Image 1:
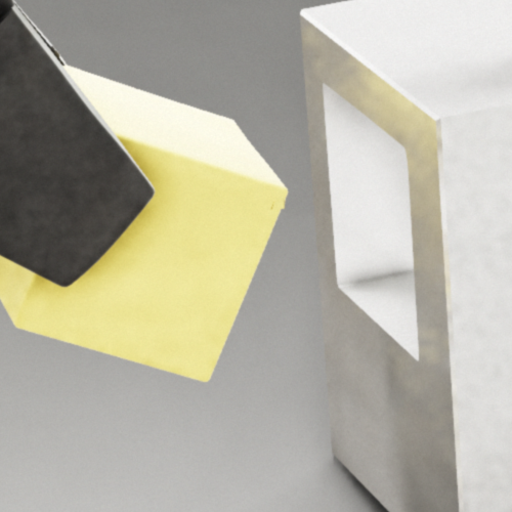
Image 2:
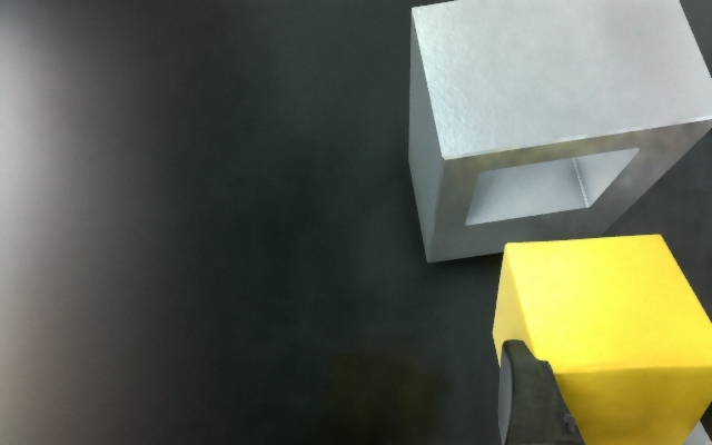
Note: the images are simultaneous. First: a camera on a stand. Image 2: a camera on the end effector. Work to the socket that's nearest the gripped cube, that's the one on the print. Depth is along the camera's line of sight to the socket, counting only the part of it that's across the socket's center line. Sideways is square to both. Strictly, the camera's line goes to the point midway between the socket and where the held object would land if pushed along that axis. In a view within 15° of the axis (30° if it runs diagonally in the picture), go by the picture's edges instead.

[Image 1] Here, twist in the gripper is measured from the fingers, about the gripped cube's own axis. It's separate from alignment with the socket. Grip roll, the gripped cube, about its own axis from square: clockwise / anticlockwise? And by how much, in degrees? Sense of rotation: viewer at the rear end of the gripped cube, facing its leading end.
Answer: 1° anticlockwise
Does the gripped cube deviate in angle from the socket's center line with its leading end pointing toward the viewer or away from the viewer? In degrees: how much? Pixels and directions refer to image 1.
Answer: 7° away
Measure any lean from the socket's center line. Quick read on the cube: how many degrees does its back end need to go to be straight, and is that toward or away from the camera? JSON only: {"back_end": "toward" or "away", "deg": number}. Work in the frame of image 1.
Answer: {"back_end": "away", "deg": 7}
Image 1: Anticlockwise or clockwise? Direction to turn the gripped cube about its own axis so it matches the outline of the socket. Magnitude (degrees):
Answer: 2° anticlockwise
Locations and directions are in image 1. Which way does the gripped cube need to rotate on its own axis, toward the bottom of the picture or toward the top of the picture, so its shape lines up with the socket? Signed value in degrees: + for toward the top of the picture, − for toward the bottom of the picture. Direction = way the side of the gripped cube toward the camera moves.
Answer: +2
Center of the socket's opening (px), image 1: (370,219)
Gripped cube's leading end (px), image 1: (223,250)
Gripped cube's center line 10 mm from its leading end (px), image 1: (168,233)
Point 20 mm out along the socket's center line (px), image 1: (256,243)
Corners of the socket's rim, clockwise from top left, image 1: (322,80), (406,149), (420,363), (336,285)
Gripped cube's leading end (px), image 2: (568,286)
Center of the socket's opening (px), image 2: (542,191)
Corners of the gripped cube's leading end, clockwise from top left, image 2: (504,240), (662,231), (623,326), (491,332)
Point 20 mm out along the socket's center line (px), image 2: (561,264)
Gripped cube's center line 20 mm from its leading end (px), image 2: (594,357)
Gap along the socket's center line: 26 mm
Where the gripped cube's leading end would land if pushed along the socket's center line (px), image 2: (543,191)
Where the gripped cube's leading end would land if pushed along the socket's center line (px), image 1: (370,219)
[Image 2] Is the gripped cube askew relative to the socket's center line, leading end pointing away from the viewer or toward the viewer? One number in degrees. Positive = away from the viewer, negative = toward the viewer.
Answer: +27
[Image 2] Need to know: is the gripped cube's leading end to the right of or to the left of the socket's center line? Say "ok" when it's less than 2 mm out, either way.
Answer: ok
